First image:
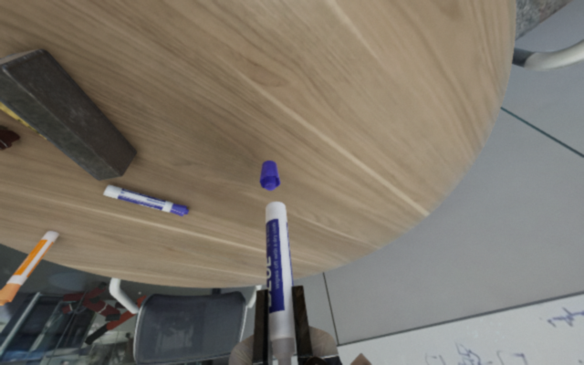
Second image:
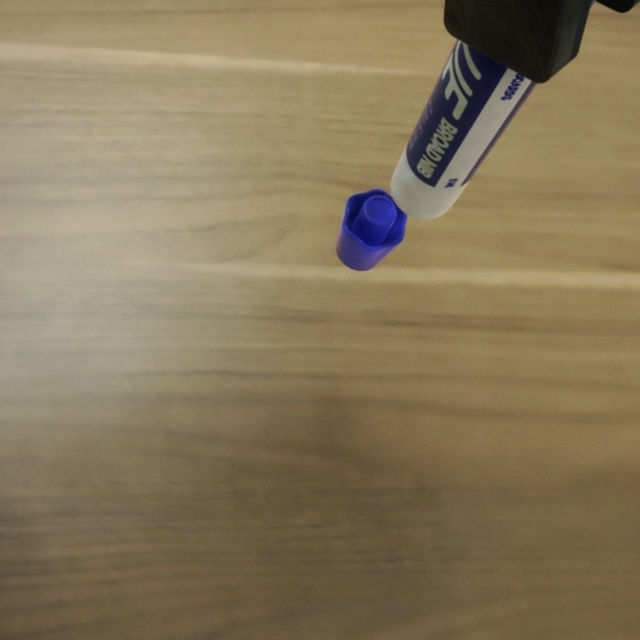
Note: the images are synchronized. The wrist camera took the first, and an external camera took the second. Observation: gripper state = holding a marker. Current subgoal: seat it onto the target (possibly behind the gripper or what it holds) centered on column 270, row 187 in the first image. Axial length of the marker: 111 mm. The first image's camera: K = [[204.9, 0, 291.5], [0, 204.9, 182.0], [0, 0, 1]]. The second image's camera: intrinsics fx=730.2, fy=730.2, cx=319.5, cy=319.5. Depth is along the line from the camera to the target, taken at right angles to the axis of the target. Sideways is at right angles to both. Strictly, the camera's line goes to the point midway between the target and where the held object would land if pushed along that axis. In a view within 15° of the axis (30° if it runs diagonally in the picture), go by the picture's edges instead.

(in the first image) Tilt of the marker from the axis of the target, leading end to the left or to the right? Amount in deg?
right, 1 degree

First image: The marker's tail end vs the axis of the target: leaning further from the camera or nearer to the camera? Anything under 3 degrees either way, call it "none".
none

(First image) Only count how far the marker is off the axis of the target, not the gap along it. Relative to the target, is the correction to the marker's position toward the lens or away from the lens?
Toward the lens
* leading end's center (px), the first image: x=275, y=207
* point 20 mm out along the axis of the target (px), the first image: x=271, y=204
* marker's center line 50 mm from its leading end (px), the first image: x=279, y=264
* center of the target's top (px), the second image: x=380, y=210
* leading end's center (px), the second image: x=422, y=190
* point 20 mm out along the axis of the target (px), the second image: x=398, y=177
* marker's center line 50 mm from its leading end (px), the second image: x=491, y=71
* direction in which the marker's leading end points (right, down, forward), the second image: [-0.14, 0.29, 0.95]
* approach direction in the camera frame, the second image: [-0.15, 0.29, 0.95]
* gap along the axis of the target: 18.6 mm
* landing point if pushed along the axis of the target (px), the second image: x=403, y=219
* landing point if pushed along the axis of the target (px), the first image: x=274, y=191
